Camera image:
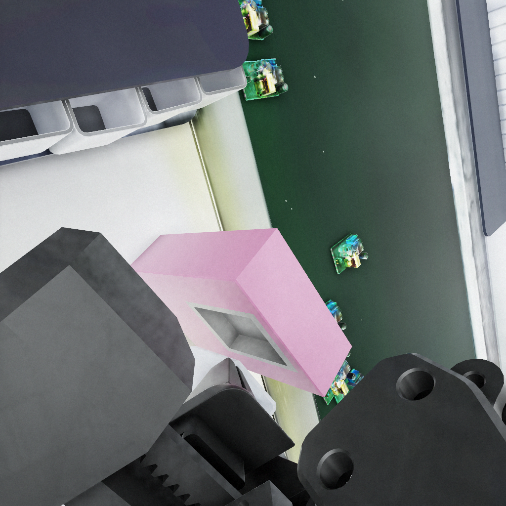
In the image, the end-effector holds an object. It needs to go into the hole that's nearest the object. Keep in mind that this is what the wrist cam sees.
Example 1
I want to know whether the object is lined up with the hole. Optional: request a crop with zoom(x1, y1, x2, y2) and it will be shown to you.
zoom(140, 260, 360, 480)
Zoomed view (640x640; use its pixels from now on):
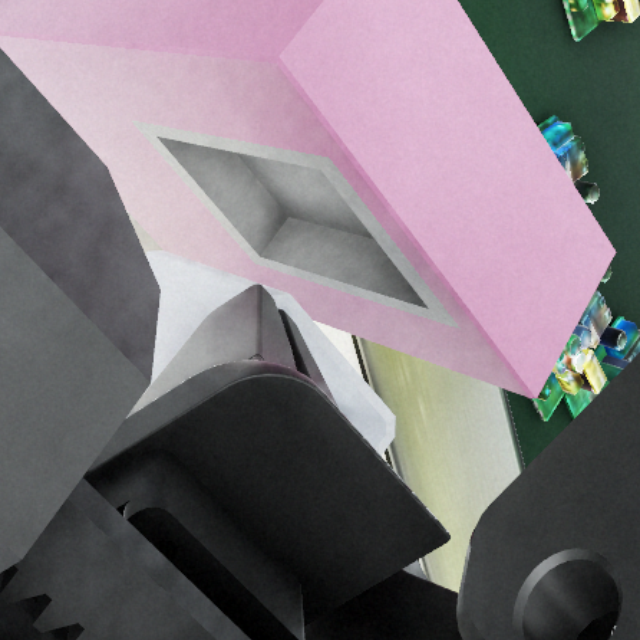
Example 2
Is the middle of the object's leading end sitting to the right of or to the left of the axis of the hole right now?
right
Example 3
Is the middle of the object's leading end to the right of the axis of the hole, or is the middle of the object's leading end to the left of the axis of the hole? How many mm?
9 mm right
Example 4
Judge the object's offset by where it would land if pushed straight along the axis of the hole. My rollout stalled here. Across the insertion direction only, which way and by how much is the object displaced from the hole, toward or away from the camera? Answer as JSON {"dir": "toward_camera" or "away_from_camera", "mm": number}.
{"dir": "away_from_camera", "mm": 11}
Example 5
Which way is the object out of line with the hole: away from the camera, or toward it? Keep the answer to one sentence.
It is out of line away from the camera.
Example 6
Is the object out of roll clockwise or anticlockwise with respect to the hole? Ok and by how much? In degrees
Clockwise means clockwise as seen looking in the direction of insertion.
7° anticlockwise
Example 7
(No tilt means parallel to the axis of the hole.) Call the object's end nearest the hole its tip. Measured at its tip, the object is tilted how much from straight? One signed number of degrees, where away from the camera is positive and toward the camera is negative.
-2°
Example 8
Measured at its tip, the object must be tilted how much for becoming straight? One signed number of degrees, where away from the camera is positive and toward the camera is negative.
+2°
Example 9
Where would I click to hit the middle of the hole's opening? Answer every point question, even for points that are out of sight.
(286, 218)
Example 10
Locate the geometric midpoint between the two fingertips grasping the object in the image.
(242, 315)
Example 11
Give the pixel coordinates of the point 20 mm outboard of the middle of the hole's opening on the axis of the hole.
(221, 308)
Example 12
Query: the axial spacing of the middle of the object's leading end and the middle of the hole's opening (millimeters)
15
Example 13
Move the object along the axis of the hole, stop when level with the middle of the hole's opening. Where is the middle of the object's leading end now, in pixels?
(316, 263)
